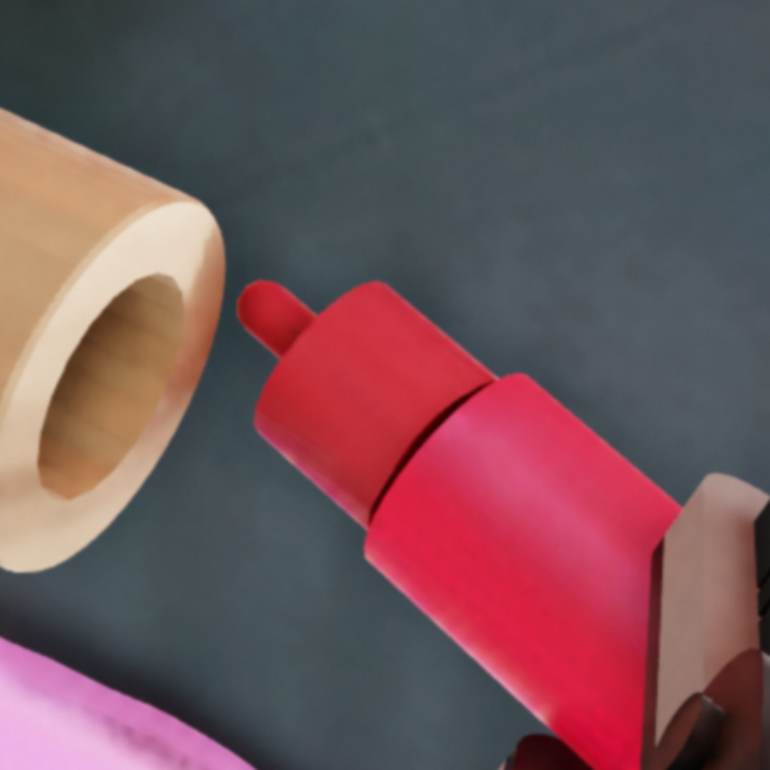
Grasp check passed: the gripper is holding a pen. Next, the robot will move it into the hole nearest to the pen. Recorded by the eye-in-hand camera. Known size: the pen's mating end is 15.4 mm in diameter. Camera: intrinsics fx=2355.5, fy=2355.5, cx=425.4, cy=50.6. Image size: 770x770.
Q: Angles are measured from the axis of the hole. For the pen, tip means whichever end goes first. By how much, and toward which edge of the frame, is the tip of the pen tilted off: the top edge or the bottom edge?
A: 15° toward the top edge
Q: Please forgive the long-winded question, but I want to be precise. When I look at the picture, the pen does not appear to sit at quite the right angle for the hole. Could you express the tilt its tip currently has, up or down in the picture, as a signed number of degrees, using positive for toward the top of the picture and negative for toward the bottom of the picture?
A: +15°
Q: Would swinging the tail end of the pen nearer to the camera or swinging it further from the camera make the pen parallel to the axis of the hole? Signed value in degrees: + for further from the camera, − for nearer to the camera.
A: +1
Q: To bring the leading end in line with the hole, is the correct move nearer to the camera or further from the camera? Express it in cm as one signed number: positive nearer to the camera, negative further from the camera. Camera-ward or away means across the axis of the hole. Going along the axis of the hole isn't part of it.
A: +1.34
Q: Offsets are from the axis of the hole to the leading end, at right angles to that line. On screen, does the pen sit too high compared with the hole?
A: Yes
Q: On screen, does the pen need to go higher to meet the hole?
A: No
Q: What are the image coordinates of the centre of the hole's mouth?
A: [113, 386]
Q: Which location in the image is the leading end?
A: [245, 290]
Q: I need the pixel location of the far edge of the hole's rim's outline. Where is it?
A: [158, 405]
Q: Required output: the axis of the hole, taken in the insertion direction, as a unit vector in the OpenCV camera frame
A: [-0.86, -0.36, 0.35]
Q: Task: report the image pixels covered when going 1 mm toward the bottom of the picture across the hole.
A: 13.7
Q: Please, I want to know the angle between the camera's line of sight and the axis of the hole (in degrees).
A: 66°
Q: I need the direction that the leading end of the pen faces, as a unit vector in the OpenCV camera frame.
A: [-0.72, -0.57, 0.39]
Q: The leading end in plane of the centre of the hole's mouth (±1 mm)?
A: Yes
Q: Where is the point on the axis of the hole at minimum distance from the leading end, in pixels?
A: [120, 390]
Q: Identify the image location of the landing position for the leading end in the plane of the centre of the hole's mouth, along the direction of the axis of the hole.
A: [239, 287]
